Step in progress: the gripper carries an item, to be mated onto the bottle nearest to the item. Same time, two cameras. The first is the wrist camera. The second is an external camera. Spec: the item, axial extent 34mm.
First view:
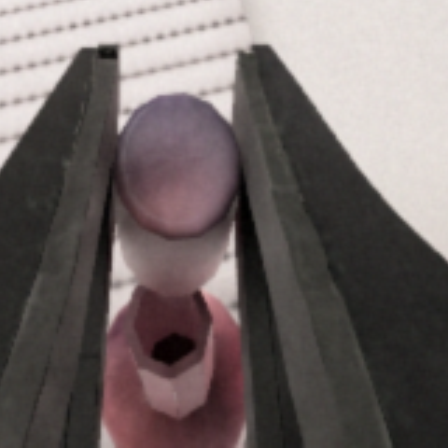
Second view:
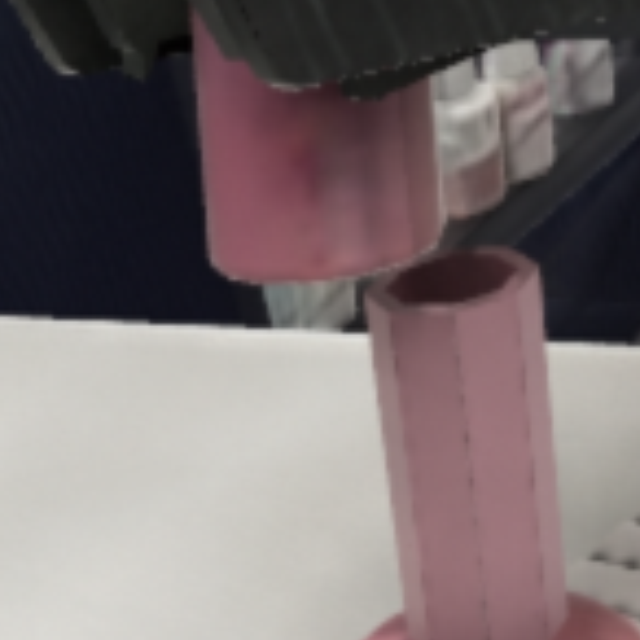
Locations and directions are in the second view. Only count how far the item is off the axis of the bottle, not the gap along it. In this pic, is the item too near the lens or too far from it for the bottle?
Too near
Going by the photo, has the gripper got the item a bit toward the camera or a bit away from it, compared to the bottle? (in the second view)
A bit toward the camera, 5.4 mm.
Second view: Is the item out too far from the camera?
No
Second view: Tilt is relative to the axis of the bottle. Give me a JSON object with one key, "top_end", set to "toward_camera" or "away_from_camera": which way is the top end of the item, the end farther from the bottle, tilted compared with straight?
{"top_end": "away_from_camera"}
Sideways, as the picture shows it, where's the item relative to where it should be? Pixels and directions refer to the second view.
Too far left
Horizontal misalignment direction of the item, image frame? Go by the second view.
left
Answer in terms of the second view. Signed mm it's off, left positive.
8.3 mm
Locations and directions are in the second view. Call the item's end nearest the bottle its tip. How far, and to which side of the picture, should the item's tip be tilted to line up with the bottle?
3° to the right
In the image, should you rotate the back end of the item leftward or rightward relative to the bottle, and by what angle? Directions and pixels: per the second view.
Leftward, 3°
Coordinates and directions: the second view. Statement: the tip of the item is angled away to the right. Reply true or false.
false
